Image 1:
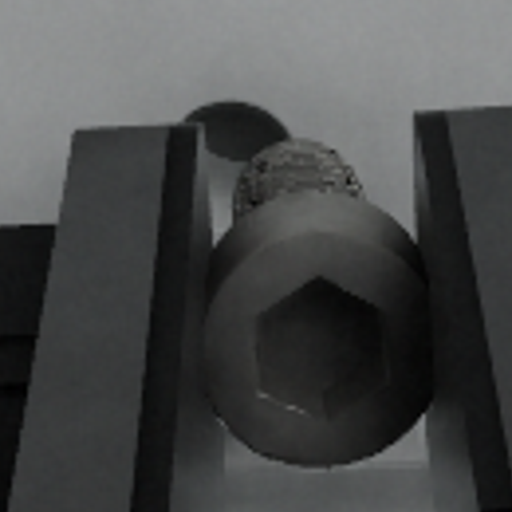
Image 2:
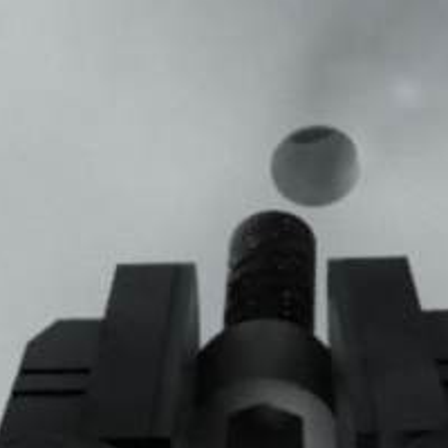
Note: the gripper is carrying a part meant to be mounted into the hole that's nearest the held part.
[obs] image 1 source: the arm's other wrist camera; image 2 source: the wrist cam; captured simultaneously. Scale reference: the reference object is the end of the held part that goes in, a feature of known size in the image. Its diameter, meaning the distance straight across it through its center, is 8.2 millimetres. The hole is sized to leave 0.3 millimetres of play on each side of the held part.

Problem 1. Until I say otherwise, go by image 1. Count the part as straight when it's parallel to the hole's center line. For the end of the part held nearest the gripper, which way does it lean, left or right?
right

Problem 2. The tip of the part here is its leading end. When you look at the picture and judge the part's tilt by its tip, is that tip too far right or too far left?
The tip is too far left.

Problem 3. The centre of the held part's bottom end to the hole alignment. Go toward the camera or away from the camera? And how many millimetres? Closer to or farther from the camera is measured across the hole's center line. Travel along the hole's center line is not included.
Away, 2.7 mm

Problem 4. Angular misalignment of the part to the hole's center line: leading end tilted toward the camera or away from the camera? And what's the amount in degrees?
Away, 6°

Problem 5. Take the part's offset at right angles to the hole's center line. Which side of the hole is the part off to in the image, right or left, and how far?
Right, 4.8 mm

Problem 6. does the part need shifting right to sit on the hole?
no
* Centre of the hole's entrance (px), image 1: (229,167)
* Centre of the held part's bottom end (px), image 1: (298,203)
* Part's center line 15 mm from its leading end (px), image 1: (310,274)
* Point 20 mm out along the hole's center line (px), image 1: (205,280)
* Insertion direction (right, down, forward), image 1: [-0.01, -0.21, 0.98]
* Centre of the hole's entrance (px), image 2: (316,167)
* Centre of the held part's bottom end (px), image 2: (272,242)
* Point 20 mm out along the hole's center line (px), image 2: (335,269)
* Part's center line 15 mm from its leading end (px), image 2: (268,339)
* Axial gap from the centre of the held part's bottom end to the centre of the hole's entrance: 11.8 mm
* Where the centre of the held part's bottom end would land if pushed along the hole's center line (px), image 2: (265,183)
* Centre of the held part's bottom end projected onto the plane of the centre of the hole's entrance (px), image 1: (306,141)
